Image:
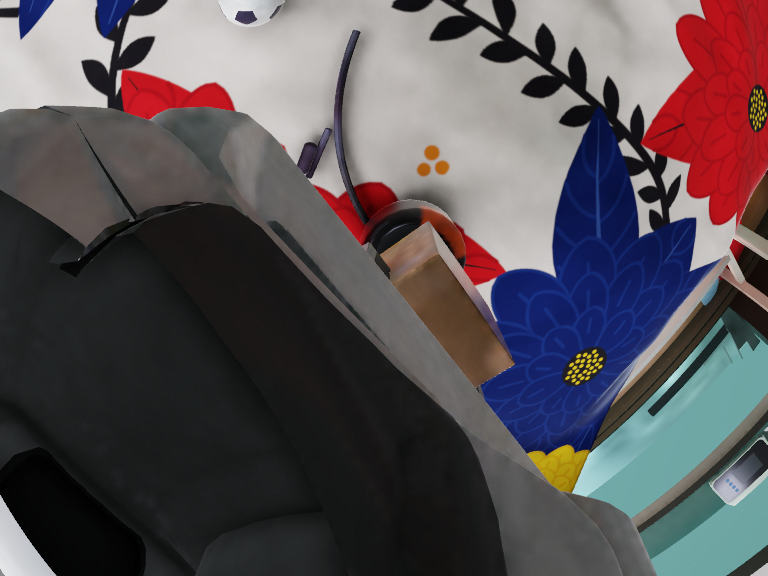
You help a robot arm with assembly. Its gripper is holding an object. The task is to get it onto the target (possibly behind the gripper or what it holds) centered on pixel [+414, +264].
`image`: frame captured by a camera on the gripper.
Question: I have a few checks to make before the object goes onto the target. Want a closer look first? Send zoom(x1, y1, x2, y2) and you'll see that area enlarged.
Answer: zoom(310, 150, 530, 370)
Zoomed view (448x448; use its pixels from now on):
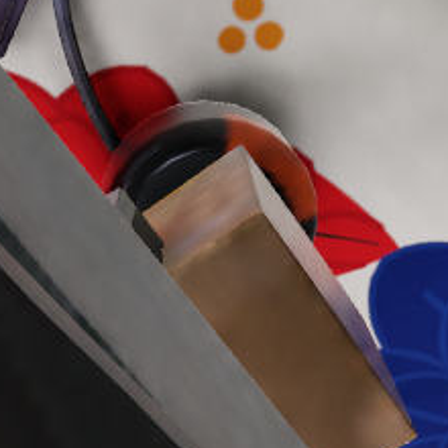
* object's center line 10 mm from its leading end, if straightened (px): [218, 317]
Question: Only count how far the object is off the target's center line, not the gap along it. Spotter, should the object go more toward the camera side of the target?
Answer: Yes
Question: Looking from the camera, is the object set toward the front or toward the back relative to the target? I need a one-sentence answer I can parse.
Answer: It is set toward the back.
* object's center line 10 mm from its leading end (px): [214, 313]
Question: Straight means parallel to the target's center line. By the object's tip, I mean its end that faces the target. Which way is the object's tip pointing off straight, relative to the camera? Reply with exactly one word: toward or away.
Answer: away
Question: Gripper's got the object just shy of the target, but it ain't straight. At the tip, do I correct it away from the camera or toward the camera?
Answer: Toward
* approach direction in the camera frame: [-0.07, -0.49, 0.87]
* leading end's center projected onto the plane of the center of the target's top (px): [205, 268]
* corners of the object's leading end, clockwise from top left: [56, 274], [241, 143], [364, 319], [187, 428]
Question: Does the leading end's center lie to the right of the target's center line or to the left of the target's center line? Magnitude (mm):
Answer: 4.6 mm left
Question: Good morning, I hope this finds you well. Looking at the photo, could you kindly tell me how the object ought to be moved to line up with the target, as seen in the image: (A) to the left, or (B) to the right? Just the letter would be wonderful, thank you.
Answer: B
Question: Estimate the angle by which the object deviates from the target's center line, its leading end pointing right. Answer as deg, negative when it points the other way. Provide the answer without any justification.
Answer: 4
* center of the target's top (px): [212, 233]
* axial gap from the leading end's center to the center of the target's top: 15.8 mm
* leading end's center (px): [213, 297]
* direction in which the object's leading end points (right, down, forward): [0.05, -0.38, 0.93]
